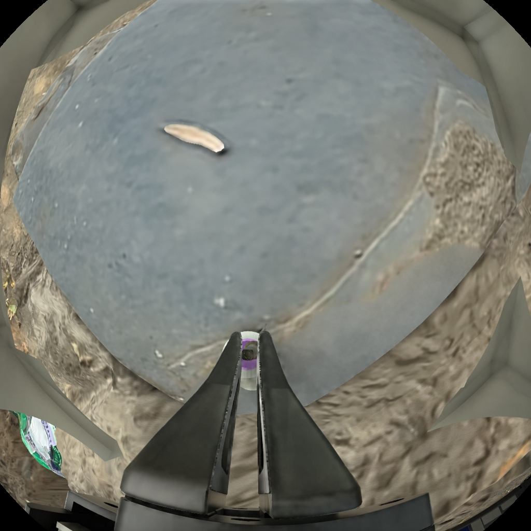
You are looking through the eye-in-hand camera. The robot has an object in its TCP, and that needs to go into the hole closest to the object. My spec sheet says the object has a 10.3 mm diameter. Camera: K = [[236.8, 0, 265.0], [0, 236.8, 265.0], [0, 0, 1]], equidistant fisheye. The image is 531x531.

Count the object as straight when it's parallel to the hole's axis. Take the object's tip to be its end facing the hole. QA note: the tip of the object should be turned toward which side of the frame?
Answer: Left
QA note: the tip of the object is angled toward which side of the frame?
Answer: Right
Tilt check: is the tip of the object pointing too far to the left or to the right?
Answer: right
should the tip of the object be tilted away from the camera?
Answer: no
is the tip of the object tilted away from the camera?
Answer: yes
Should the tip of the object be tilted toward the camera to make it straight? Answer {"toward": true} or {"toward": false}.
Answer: {"toward": true}
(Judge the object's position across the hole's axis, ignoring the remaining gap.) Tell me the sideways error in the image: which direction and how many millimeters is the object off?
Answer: Right, 4 mm
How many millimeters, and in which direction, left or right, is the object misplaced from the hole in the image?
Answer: 4 mm, right
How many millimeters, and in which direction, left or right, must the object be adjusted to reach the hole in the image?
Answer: 4 mm, left
